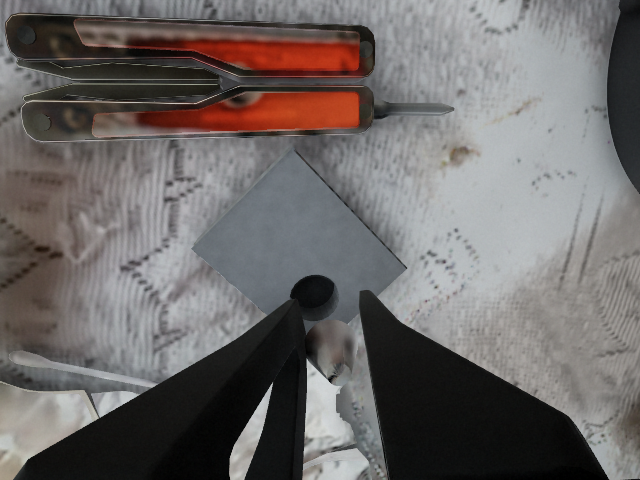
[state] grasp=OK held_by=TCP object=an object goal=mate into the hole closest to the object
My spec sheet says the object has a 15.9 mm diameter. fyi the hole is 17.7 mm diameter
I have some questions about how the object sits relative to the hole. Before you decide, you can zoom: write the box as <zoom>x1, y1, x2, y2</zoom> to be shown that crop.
<zoom>230, 200, 420, 390</zoom>
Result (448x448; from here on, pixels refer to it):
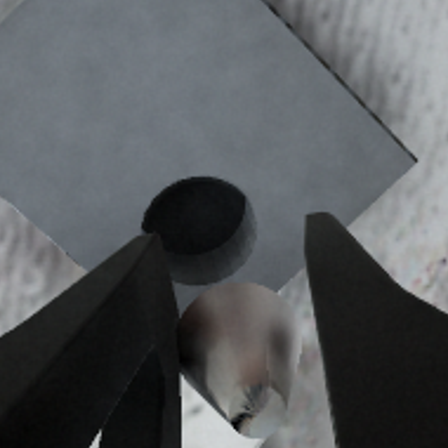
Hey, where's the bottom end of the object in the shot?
(237, 343)
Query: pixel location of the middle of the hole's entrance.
(199, 231)
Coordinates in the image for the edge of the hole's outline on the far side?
(215, 283)
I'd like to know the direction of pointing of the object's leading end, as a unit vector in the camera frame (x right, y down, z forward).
[-0.10, -0.15, 0.98]
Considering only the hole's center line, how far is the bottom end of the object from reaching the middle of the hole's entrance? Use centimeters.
2.79 cm
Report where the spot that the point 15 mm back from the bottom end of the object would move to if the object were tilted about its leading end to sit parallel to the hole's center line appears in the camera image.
(258, 412)
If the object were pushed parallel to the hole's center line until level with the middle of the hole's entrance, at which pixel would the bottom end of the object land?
(209, 250)
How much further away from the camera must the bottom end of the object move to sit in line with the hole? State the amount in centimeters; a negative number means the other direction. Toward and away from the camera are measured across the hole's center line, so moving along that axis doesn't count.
-0.35
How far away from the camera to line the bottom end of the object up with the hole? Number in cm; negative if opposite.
-0.35
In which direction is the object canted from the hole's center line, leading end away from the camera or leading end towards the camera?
Away
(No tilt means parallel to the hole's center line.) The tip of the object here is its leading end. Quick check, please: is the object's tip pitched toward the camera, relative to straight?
No
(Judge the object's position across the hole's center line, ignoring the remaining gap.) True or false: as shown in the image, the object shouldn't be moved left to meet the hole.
False
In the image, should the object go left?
Yes
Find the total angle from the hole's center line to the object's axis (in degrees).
6°
